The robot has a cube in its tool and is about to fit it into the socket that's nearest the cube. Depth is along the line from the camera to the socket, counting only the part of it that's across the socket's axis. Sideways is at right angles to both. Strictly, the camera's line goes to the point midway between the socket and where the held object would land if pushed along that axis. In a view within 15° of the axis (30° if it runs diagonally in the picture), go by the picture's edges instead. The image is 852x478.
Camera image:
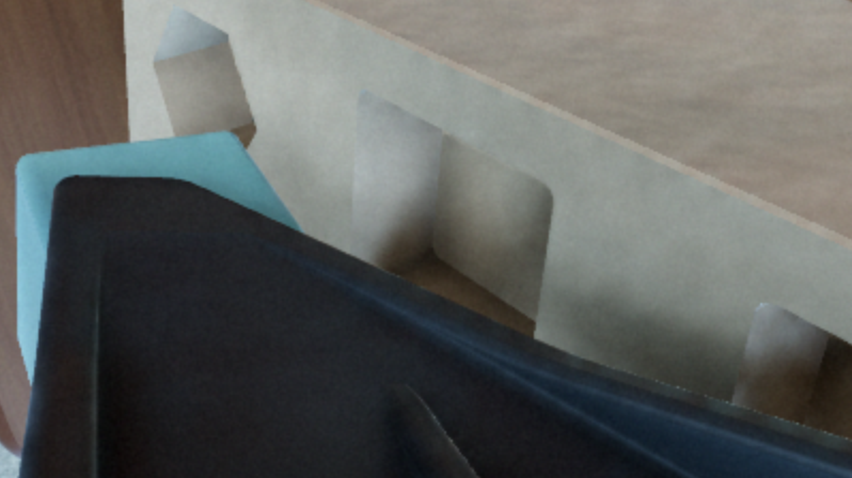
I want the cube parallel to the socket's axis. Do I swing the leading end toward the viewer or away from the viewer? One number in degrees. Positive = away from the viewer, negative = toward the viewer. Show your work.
If it were straight, the cube would be seen about 61° from end-on
It's seen about 69° from end-on
Its rear end leans 69 - 61 = 8° away from the viewer, so its leading end points toward the viewer
=> 8

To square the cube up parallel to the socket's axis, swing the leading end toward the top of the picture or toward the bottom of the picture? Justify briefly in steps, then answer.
Leading end at (265, 285)
20 mm back along its center line: (70, 317)
If it were straight, that would be at (88, 358)
The difference has a component of 46.4 px toward the top of the picture
At about 11.01 px/mm, that's 46.4 / 11.01 = 4.2 mm
Its rear end leans asin(4.2 / 20) = 12° that way, so its leading end points toward the bottom of the picture
=> up

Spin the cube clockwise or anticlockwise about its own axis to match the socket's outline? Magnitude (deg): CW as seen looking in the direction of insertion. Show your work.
Across its leading end, its midline runs from (253, 374) to (278, 185)
Matched to the socket, that would run from (257, 381) to (274, 179)
So it's rolled about 5° clockwise
=> 5 deg anticlockwise

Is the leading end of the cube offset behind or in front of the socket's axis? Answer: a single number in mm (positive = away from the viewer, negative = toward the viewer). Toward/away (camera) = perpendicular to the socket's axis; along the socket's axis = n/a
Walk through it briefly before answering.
Leading end at (265, 285), socket at (436, 247)
Gap along the axis ≈ 19.4 mm
Pushed straight in, it lands at (409, 225)
Its miss has a component of 15.0 px away from the viewer
Scale that way ≈ 5.8 px/mm
Offset = 15.0 / 5.8 = 2.6 mm
=> 2.6

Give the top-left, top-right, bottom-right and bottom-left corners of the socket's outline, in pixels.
(358, 85), (555, 189), (521, 423), (347, 290)
